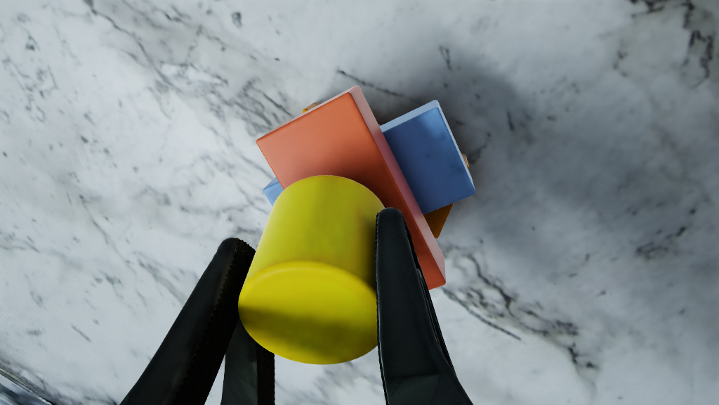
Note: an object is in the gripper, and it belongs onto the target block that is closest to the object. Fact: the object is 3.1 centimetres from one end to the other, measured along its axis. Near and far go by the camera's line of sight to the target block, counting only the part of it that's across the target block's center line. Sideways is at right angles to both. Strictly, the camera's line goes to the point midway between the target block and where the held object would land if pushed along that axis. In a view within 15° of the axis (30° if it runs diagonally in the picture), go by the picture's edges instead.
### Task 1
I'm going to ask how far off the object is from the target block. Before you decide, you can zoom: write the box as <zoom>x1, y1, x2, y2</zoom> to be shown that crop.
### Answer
<zoom>110, 15, 500, 405</zoom>
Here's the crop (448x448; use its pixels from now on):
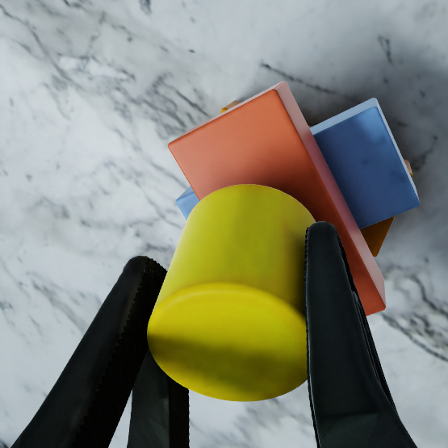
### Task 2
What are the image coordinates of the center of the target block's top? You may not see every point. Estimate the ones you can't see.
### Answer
(279, 230)
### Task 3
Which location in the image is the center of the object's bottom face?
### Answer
(253, 239)
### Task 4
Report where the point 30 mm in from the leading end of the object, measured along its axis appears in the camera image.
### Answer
(234, 347)
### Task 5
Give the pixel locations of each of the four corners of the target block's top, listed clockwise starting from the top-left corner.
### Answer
(164, 144), (275, 86), (387, 310), (283, 346)
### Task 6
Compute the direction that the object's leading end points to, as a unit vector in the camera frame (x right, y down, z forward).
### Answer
[0.05, -0.57, 0.82]
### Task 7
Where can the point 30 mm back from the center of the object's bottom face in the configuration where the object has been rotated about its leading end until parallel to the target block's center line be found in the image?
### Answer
(214, 316)
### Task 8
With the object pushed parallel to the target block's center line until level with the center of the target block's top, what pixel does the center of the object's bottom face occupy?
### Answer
(261, 222)
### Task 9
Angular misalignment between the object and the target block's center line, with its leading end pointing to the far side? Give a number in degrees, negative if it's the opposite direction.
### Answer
-10
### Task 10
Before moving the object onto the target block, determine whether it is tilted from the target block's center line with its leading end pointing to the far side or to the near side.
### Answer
near side
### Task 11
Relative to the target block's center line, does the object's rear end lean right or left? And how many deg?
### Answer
right, 10 degrees
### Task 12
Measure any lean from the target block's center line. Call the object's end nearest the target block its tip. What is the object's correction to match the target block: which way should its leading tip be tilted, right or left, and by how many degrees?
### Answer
Right, 10 degrees
